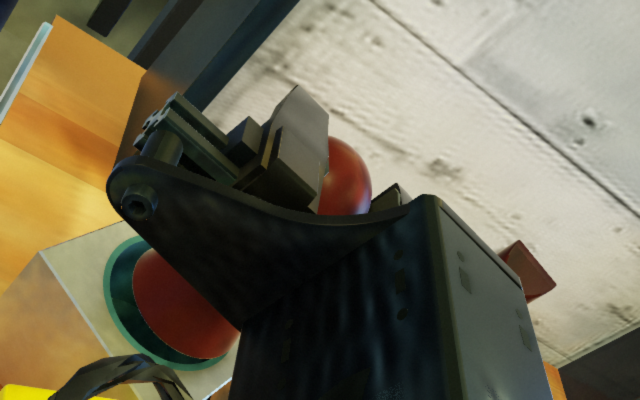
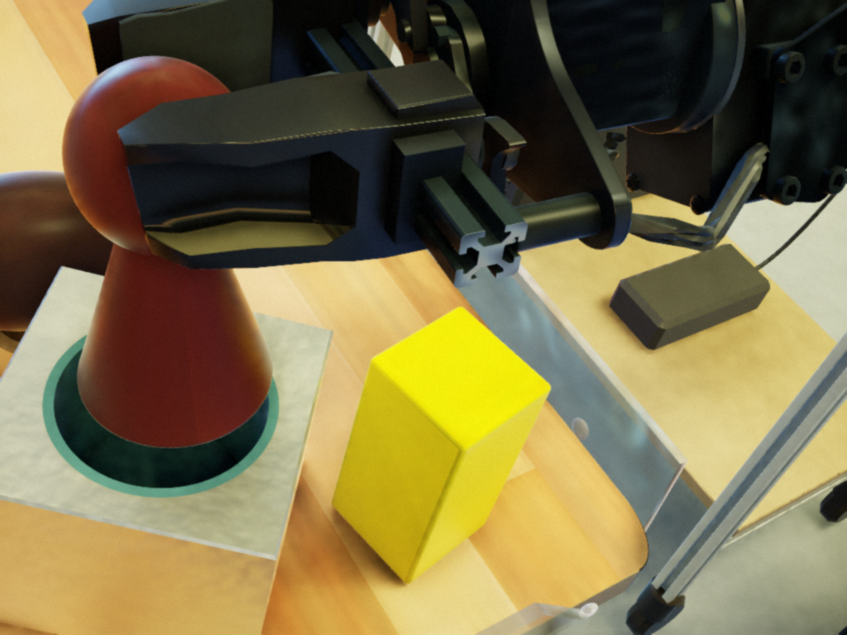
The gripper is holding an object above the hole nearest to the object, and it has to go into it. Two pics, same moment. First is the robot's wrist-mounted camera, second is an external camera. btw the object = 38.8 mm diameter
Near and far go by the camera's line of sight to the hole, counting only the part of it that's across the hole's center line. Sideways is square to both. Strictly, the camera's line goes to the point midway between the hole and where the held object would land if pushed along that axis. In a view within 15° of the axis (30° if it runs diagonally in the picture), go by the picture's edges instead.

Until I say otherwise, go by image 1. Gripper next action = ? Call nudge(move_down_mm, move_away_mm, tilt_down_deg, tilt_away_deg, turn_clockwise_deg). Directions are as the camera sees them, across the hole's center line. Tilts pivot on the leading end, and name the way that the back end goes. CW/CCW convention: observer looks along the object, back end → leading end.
nudge(-3.1, 2.0, 0, -5, 0)
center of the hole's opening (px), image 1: x=174, y=299
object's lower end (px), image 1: x=187, y=301
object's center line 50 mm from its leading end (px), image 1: x=297, y=206
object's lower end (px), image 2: x=177, y=372
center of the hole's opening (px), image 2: x=164, y=399
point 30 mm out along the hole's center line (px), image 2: x=169, y=300
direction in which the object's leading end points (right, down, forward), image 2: [-0.13, 0.68, 0.72]
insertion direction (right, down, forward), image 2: [-0.22, 0.67, 0.71]
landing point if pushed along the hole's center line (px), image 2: x=175, y=388
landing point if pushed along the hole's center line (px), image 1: x=177, y=309
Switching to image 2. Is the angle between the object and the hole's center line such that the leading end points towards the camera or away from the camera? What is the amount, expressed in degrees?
towards, 1°
